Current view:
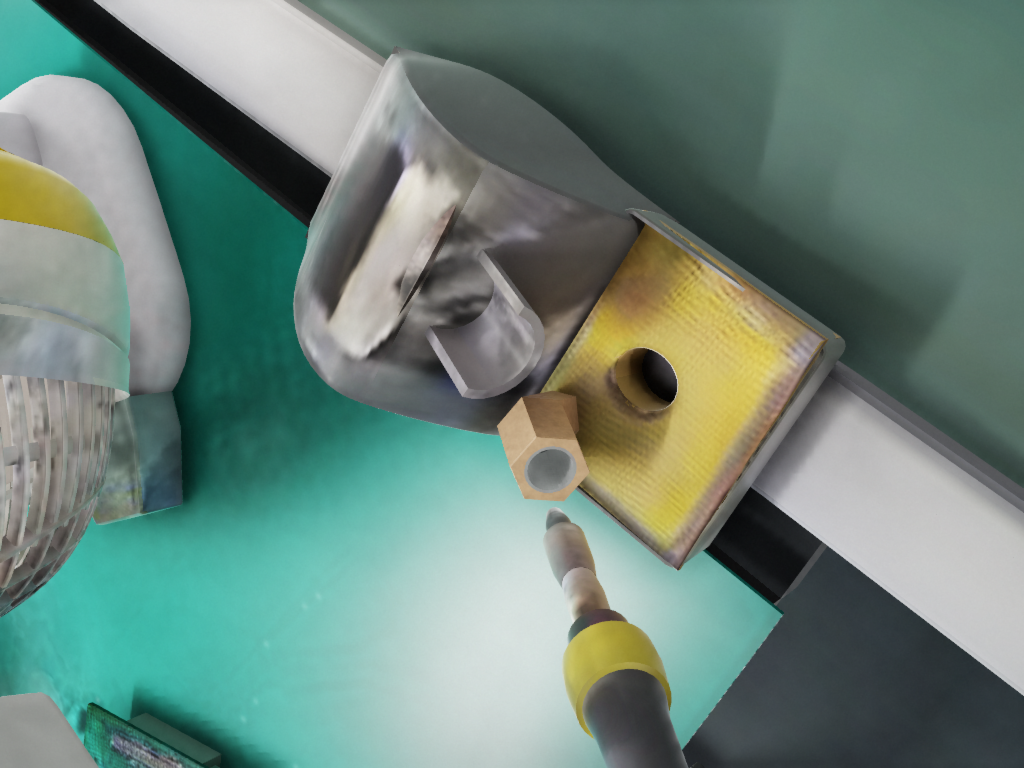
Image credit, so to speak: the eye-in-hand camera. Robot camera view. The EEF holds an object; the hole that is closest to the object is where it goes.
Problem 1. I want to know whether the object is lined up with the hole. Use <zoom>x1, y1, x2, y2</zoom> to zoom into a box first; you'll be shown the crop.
<zoom>430, 370, 660, 600</zoom>
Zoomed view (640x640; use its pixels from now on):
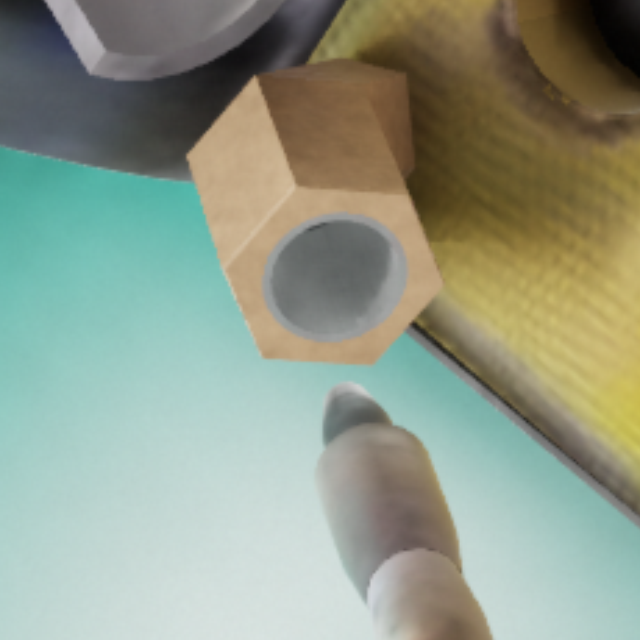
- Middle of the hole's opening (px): (335, 277)
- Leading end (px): (342, 393)
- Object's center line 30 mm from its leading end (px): (400, 551)
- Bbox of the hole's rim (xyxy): [270, 220, 399, 334]
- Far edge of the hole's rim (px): (354, 330)
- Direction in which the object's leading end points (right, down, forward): [-0.13, -0.35, 0.93]
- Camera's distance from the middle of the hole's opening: 33.0 cm
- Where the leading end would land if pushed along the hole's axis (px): (305, 288)
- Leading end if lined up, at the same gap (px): (374, 382)
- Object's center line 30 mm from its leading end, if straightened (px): (408, 578)
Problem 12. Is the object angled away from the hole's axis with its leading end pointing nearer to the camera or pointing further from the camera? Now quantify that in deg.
Further, 5.3°
